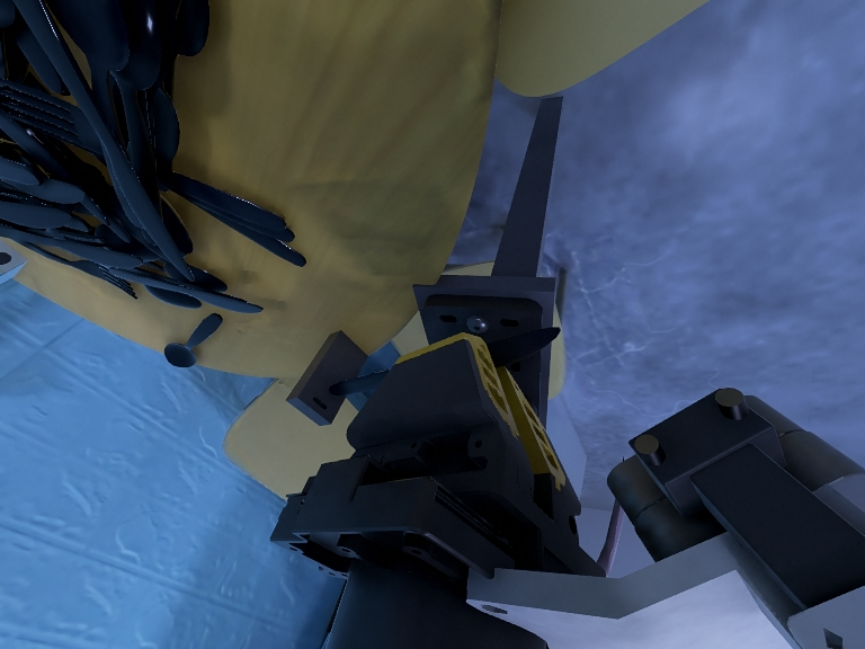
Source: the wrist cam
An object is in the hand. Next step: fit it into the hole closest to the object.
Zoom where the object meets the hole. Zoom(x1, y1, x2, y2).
zoom(260, 320, 380, 440)
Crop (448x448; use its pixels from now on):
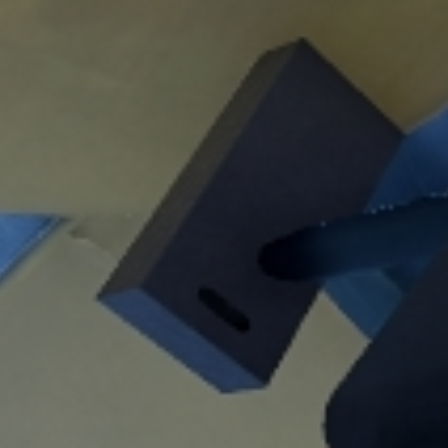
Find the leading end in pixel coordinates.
(267, 267)
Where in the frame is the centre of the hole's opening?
(224, 309)
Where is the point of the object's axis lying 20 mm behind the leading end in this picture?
(335, 251)
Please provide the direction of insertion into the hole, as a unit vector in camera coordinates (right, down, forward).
[-0.76, 0.25, 0.60]
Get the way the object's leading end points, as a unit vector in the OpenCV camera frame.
[-0.77, 0.25, 0.59]
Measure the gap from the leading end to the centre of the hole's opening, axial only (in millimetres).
2
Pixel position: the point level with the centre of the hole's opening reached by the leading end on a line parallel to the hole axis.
(259, 269)
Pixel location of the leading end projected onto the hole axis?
(231, 308)
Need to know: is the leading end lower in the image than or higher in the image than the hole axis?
Higher
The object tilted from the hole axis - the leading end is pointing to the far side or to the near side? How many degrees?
0 degrees
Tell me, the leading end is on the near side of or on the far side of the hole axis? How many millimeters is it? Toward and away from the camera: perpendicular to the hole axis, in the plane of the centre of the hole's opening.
9 mm to the far side
